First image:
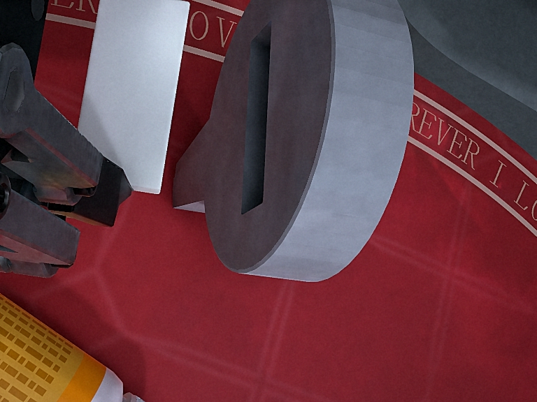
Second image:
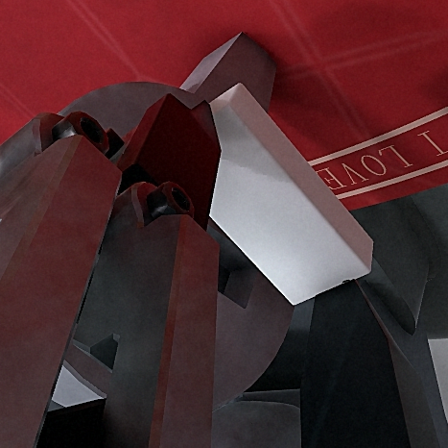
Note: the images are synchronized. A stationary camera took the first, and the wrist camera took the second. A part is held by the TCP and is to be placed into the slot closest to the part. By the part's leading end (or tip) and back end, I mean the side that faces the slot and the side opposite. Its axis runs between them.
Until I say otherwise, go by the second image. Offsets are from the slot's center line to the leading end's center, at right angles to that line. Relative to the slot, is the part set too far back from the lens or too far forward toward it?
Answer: Too far forward toward the lens, 4.0 mm.
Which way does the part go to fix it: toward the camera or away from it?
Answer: Away from the camera, 4.0 mm.
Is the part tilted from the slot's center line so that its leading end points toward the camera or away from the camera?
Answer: Toward
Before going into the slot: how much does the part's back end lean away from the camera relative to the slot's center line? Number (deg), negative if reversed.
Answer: +13
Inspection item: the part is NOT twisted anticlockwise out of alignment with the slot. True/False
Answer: True
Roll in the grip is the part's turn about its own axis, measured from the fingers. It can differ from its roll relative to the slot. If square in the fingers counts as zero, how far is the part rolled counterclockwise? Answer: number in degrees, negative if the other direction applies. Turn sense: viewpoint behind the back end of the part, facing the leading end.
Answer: 0
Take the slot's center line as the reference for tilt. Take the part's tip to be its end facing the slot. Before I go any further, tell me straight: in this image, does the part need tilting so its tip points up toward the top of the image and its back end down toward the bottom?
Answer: Yes
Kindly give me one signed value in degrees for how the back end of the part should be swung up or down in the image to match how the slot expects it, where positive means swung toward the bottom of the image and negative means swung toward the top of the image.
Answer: +6°
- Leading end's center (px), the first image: [174, 99]
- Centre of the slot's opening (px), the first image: [256, 117]
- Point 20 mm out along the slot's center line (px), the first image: [188, 102]
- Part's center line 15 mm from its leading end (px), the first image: [117, 89]
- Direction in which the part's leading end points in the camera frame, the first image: [0.98, 0.16, 0.14]
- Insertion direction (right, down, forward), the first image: [0.91, 0.15, 0.39]
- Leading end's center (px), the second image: [232, 220]
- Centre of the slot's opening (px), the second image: [181, 234]
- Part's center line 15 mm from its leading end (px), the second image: [281, 193]
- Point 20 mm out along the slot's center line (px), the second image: [228, 215]
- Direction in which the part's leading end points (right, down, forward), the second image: [-0.77, 0.46, 0.44]
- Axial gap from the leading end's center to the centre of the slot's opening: 25.0 mm
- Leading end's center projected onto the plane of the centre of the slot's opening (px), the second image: [171, 244]
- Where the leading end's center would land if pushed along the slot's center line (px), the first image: [261, 117]
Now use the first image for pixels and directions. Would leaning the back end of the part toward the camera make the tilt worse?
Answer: No
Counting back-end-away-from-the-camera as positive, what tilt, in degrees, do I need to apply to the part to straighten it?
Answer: -14 degrees
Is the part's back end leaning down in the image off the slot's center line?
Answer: Yes
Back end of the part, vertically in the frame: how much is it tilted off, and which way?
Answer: 2°, down
